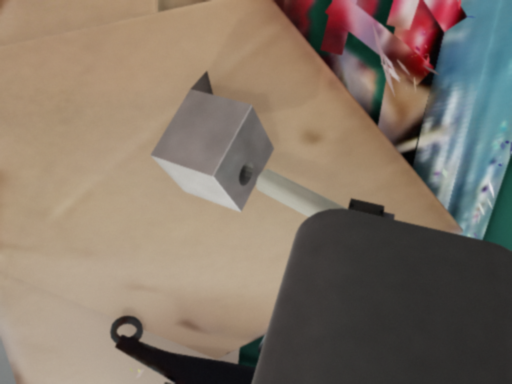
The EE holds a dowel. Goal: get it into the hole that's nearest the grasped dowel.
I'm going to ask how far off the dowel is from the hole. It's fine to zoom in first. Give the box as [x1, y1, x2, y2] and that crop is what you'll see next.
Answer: [210, 120, 340, 250]
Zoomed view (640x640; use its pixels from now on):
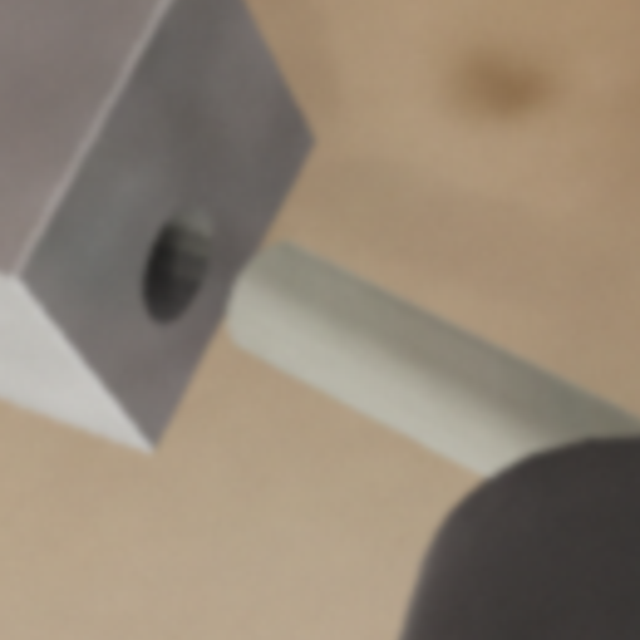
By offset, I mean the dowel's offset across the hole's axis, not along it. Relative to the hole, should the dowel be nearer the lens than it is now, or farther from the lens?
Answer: Nearer
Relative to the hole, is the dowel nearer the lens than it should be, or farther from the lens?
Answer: Farther
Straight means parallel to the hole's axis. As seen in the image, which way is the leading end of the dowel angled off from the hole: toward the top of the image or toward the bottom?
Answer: top
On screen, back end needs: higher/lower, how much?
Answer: Higher, 8°
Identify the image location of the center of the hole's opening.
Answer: (178,264)
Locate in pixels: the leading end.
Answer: (255,289)
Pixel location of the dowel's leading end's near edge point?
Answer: (230,280)
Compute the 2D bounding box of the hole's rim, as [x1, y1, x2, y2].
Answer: [143, 203, 210, 324]
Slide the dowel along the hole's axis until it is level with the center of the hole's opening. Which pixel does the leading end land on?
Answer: (201,271)
